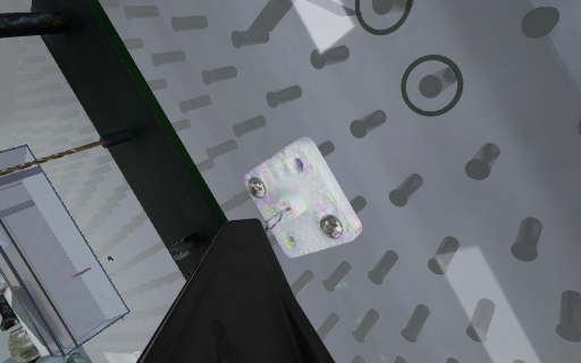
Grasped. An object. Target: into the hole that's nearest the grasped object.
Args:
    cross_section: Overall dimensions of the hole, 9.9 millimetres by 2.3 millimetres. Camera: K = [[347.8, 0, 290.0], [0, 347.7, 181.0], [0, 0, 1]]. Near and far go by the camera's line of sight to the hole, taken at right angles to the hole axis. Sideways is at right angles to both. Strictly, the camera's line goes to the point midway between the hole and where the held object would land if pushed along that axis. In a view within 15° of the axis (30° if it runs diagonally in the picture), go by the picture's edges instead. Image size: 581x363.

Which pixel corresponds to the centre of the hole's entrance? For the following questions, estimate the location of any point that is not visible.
(282, 212)
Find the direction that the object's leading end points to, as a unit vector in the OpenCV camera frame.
[0.61, -0.37, 0.70]
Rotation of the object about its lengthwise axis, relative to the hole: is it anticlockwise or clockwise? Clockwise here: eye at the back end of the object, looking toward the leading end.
Anticlockwise
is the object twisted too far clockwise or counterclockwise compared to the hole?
counterclockwise
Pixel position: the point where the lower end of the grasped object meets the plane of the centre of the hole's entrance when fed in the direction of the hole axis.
(283, 214)
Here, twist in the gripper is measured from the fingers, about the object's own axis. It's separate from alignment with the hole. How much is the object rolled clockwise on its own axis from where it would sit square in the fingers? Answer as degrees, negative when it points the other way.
-16
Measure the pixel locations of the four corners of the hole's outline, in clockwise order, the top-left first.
(273, 213), (289, 206), (292, 211), (276, 219)
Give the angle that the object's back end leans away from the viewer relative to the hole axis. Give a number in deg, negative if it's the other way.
0
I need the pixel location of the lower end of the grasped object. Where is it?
(282, 215)
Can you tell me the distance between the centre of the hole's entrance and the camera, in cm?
12.8 cm
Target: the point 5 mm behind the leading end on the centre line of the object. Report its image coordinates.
(273, 221)
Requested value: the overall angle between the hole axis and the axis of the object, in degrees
0 degrees
